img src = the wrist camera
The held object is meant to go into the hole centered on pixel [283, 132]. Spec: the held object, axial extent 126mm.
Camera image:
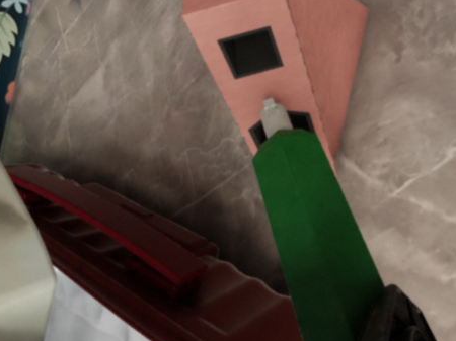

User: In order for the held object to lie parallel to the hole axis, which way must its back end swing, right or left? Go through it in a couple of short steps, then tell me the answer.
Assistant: Leading end at (272, 112)
50 mm back along its center line: (307, 207)
If it were straight, that would be at (286, 209)
The difference has a component of 21.0 px right
At about 2.7 px/mm, that's 21.0 / 2.7 = 7.8 mm
Its back end leans asin(7.8 / 50) = 9° that way, so its leading end points left
Answer: left
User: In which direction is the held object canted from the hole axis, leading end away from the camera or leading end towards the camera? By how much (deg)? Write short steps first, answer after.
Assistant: If it were straight, the held object would be seen about 46° from end-on
It's seen about 50° from end-on
Its back end leans 50 - 46 = 4° away from the camera, so its leading end points towards the camera
Answer: towards, 4 degrees
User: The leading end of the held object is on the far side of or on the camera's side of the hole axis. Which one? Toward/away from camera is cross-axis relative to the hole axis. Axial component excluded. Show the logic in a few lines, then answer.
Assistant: Leading end at (272, 112), hole at (283, 132)
Gap along the axis ≈ 11.7 mm
Pushed straight in, it lands at (270, 95)
Its miss has a component of 39.0 px towards the camera
Scale that way ≈ 1.37 px/mm
Offset = 39.0 / 1.37 = 28.5 mm
Answer: camera's side
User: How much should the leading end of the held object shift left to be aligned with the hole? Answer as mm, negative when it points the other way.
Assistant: -3.6
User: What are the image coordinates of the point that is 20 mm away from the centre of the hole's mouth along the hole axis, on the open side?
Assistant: (288, 163)
